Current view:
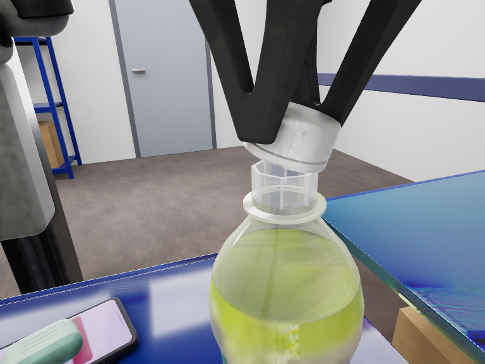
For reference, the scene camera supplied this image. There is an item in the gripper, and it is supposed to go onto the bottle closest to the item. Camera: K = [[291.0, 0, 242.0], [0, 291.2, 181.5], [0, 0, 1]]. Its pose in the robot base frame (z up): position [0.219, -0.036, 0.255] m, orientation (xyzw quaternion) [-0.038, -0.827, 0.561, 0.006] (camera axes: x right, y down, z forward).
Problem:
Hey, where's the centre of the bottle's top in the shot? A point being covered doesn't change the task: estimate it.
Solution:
[284, 166]
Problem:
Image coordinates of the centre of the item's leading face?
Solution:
[284, 153]
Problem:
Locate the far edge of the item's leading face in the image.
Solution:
[284, 141]
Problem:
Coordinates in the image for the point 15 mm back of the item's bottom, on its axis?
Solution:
[297, 113]
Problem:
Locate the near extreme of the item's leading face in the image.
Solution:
[283, 168]
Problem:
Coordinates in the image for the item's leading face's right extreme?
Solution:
[324, 165]
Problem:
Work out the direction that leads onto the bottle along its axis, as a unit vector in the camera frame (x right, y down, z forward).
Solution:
[0.03, 0.93, 0.37]
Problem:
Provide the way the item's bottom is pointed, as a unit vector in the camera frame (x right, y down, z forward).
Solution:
[-0.25, 0.87, 0.43]
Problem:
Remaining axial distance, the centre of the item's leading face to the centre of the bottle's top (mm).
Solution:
5.4 mm
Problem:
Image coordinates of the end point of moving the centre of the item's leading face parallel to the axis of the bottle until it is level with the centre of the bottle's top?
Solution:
[283, 167]
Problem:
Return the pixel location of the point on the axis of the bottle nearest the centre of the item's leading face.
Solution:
[284, 152]
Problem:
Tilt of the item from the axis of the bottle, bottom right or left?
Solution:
Left
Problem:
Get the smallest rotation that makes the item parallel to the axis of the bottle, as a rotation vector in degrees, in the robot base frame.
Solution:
[6, 16, 0]
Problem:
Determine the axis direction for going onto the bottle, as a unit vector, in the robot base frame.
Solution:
[0.00, 0.00, -1.00]
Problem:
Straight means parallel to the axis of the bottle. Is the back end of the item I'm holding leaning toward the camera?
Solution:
Yes.
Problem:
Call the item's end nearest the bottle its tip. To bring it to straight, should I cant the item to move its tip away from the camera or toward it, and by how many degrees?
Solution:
Tip toward the camera, 2°
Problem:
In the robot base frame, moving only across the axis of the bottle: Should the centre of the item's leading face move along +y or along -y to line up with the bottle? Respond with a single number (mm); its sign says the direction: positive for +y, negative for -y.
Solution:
-0.2
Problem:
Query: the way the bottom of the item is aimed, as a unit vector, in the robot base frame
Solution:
[0.28, -0.10, -0.96]
